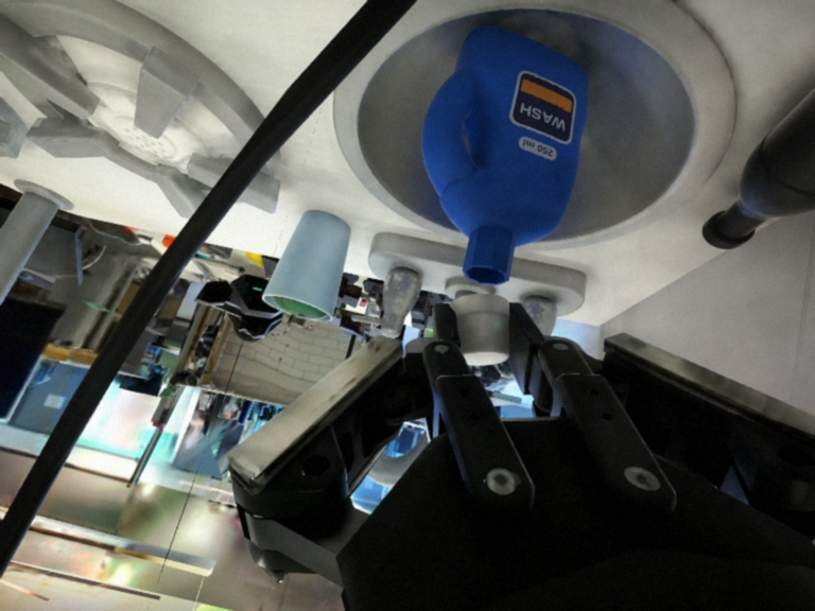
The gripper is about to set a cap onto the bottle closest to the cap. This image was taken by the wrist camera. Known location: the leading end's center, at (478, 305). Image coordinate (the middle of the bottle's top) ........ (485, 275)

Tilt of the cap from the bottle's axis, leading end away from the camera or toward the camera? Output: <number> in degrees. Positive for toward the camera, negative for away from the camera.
-4

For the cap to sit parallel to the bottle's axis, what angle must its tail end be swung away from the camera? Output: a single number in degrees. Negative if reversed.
4

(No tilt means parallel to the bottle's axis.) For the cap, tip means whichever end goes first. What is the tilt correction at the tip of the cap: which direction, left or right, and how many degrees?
Right, 14°

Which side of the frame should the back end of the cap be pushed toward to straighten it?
Left

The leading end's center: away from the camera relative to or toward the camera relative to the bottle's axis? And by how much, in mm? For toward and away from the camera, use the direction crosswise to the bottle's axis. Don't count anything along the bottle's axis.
toward, 0.4 mm

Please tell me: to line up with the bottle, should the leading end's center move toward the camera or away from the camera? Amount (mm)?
away, 0.4 mm
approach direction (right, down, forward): [0.23, -0.92, 0.31]
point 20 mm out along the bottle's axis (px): (477, 319)
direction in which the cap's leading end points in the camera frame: [0.00, -0.92, 0.39]
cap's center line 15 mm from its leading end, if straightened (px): (471, 339)
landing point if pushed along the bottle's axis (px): (483, 275)
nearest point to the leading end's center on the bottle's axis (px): (479, 306)
